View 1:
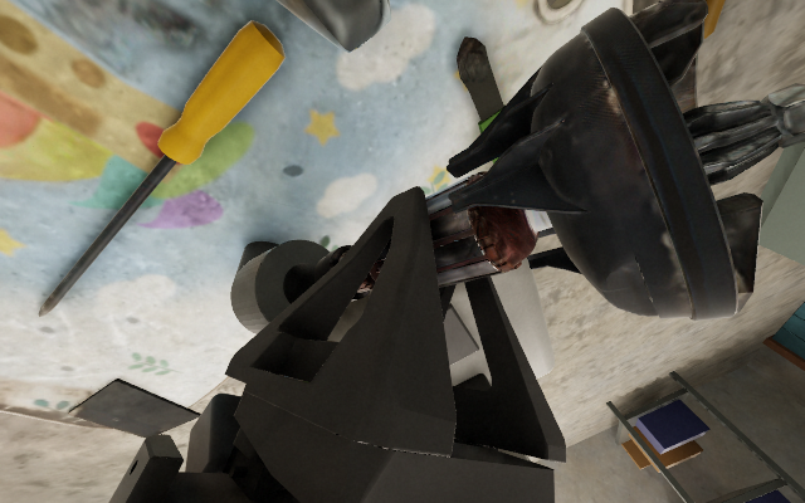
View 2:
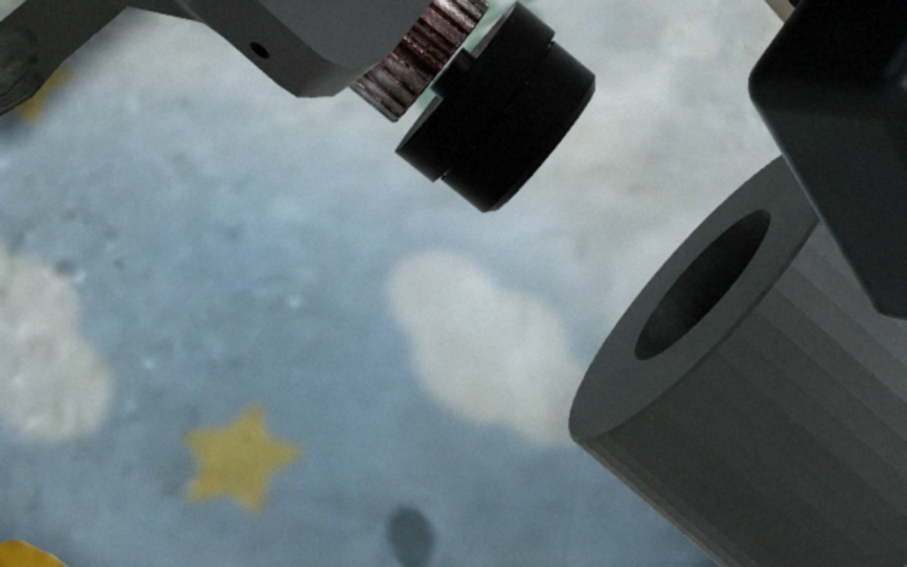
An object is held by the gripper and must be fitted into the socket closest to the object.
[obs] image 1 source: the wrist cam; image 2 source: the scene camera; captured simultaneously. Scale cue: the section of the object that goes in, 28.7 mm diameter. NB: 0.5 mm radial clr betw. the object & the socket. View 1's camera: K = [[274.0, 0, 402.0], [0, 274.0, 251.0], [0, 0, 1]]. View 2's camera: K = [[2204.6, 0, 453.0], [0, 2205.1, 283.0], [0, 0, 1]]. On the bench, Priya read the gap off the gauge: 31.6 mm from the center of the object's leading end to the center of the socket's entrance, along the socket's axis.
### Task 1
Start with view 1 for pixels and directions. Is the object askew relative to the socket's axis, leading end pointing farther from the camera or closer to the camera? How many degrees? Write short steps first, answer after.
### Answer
If it were straight, the object would be seen about 35° from end-on
It's seen about 36° from end-on
Its rear end leans 36 - 35 = 1° farther from the camera, so its leading end points closer to the camera
So: closer, 1°

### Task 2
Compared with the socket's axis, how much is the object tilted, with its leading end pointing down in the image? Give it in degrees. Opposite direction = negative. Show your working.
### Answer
Leading end at (334, 278)
50 mm back along its center line: (399, 255)
If it were straight, that would be at (399, 261)
The difference has a component of 5.5 px up in the image
At about 2.28 px/mm, that's 5.5 / 2.28 = 2.4 mm
Its rear end leans asin(2.4 / 50) = 3° that way, so its leading end points down in the image
So: 3
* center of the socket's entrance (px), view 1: (306, 286)
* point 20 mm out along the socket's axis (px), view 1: (323, 281)
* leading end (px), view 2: (544, 149)
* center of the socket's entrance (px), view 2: (701, 284)
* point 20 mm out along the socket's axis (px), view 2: (603, 197)
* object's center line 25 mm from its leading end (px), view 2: (413, 41)
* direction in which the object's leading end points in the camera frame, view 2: [0.77, 0.62, 0.10]
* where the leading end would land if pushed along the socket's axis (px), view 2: (700, 286)
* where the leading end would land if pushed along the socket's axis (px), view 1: (306, 286)
